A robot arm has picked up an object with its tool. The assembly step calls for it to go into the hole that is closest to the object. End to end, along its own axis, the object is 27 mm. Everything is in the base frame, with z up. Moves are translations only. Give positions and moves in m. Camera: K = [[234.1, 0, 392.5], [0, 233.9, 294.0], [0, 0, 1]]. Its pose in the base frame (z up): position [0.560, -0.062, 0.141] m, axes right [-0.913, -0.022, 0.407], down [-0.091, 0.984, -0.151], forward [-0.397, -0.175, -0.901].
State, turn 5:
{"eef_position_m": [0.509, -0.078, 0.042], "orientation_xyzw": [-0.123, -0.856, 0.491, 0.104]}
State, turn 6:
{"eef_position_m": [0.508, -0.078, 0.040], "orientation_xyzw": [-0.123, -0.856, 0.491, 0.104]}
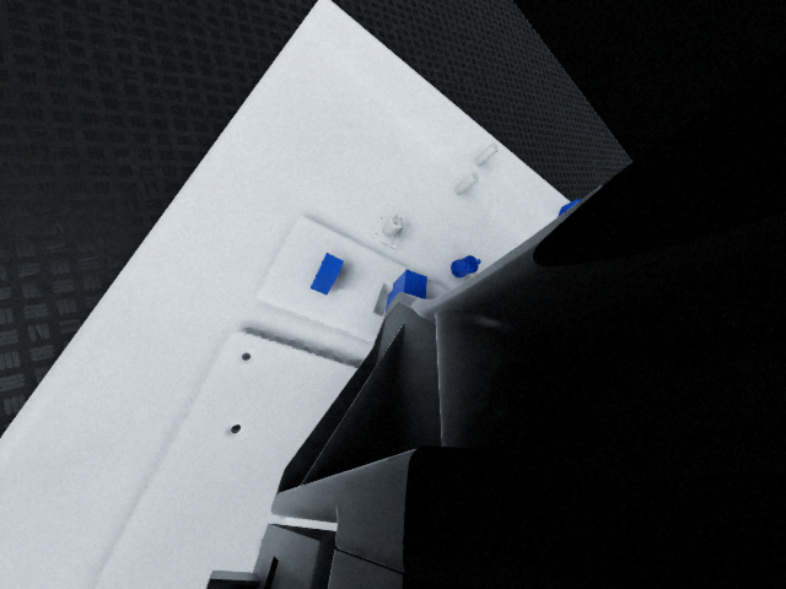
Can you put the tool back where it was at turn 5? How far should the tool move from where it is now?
[0.001, 0.000, 0.002]
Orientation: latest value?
[-0.123, -0.856, 0.491, 0.104]
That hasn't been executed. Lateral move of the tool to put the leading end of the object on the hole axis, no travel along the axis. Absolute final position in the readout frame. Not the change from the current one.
[0.510, -0.084, 0.040]
